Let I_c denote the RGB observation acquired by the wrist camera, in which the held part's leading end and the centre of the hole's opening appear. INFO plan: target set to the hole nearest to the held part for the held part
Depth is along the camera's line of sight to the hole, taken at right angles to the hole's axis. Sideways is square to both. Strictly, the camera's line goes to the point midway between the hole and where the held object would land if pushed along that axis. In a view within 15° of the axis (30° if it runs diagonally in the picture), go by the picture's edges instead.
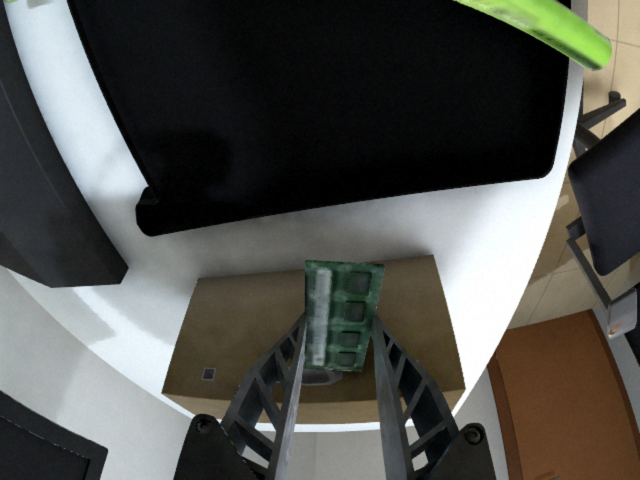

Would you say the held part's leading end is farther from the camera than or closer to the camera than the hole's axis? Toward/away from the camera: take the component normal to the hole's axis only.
closer

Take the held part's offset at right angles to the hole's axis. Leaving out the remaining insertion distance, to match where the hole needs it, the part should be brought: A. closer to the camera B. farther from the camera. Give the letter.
B

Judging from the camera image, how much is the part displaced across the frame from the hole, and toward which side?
15.0 mm toward the right

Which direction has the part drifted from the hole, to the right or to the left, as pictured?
It has drifted to the right.

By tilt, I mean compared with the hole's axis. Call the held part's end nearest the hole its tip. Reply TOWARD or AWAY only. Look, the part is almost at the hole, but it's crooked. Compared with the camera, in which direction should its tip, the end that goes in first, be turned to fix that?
AWAY

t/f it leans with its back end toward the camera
false

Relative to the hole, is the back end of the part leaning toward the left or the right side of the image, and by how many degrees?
Toward the right side, 16 degrees
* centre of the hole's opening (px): (302, 375)
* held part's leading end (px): (332, 369)
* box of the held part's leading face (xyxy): [304, 367, 361, 371]
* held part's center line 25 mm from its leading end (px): (336, 338)
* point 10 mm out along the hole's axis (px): (297, 368)
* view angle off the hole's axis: 26°
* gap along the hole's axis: 5.6 mm
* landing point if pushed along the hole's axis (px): (334, 374)
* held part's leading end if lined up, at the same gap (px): (300, 371)
